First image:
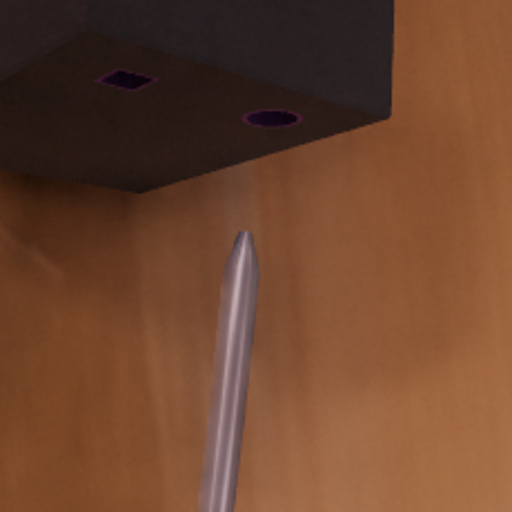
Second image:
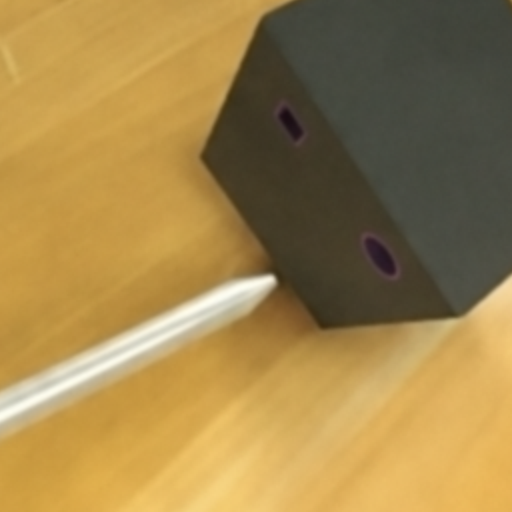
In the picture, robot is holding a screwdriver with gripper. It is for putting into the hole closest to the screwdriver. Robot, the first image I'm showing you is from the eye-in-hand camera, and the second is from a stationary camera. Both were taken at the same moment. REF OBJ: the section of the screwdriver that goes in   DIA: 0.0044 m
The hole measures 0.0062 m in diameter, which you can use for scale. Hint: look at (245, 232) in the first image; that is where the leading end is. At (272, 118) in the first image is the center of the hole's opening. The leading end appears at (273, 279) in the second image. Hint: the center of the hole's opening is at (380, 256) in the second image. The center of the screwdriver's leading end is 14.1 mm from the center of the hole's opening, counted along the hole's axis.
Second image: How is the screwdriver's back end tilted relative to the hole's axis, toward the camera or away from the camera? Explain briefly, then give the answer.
If it were straight, the screwdriver would be seen about 76° from end-on
It's seen about 74° from end-on
Its back end leans 76 - 74 = 2° toward the camera, so its leading end points away from the camera
Answer: toward
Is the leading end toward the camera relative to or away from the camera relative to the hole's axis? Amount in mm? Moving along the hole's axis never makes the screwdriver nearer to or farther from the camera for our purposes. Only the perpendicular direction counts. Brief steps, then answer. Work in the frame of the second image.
The second image: leading end at (273, 279), hole at (380, 256)
The first image: leading end at (245, 232), hole at (272, 118)
Let g be the gap along the axis, d the offset away from the second image's camera, and s the offset downward in the second image
s ≈ -5.6 mm
In the second image it looks 11.8 mm out along the axis: 0.92 g + 0.4 d + 0.01 s = 11.8
In the first image it looks -3.0 mm across the axis (right is positive): -0.58 d + 0.81 s = -3.0
Solving: g = 14.0 mm, d = -2.6 mm
Answer: toward, 2.6 mm
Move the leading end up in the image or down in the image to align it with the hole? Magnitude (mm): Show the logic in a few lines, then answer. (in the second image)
Leading end at (273, 279), hole at (380, 256)
Gap along the axis ≈ 14.1 mm
Pushed straight in, it lands at (361, 217)
Its miss has a component of 42.6 px up in the image
Scale that way ≈ 7.67 px/mm
Offset = 42.6 / 7.67 = 5.6 mm
Answer: down, 5.6 mm
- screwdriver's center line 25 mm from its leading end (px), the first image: (222, 444)
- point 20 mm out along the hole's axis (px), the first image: (270, 289)
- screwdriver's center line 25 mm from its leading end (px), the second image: (63, 384)
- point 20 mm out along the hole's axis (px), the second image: (258, 348)
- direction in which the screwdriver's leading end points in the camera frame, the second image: [0.80, -0.43, 0.41]
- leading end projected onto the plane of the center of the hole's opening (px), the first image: (245, 105)
